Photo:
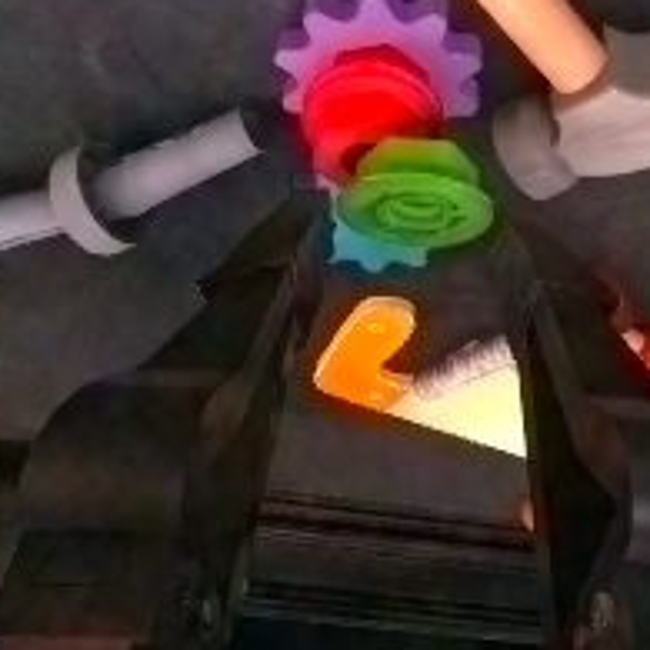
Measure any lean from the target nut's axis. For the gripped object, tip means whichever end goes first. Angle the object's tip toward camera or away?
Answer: away
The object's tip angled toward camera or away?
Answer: toward
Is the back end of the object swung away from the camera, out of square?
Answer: Yes
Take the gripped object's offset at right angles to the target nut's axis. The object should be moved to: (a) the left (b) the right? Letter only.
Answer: a
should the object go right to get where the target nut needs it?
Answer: no
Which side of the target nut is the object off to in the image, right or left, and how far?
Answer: Right, 11.5 mm
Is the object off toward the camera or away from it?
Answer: toward
